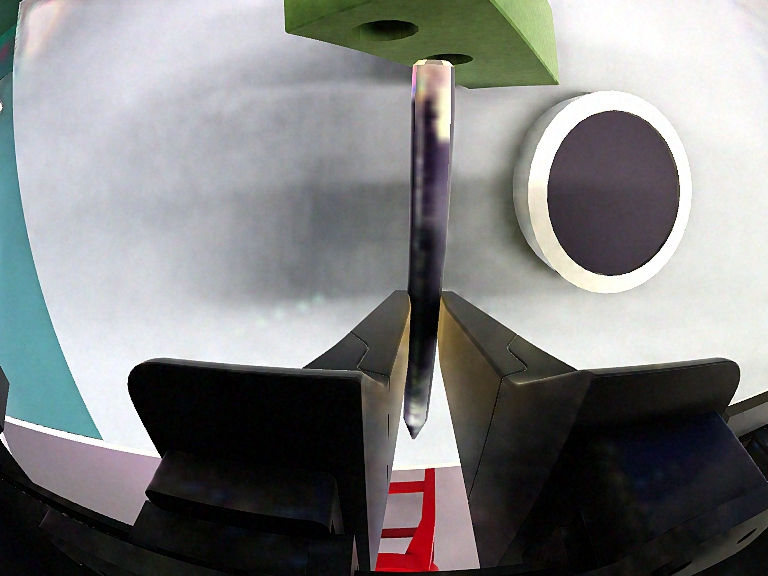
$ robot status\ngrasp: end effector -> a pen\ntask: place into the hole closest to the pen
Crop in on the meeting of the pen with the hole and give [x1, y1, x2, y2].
[300, 0, 550, 250]
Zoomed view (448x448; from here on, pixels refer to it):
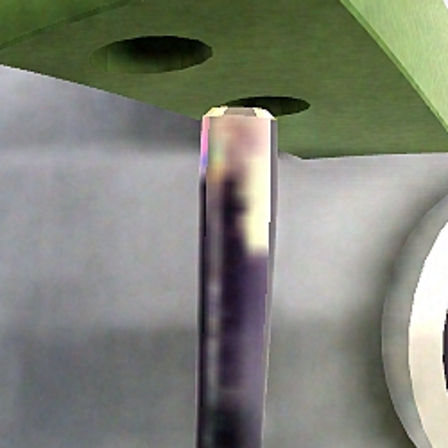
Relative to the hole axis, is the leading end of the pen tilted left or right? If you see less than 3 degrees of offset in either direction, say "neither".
right
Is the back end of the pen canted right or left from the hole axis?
left
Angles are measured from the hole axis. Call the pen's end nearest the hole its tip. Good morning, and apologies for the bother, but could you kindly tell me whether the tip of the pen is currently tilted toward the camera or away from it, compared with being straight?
Toward
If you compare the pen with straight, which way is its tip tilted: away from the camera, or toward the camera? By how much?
Toward the camera, 8 degrees
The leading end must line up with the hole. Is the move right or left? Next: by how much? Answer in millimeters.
11 mm left
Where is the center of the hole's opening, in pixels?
(150, 56)
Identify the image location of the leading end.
(239, 110)
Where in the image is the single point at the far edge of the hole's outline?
(155, 73)
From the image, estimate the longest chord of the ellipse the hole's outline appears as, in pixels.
124
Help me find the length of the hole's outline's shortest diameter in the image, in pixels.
37
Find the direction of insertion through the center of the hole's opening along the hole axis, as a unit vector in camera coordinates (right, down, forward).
[-0.07, -0.94, -0.34]
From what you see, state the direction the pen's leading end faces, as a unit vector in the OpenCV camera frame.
[0.00, -0.88, -0.47]
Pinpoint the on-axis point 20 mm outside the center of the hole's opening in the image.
(161, 200)
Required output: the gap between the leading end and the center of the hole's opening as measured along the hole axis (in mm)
8
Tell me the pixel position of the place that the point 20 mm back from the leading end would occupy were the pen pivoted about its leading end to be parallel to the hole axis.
(250, 260)
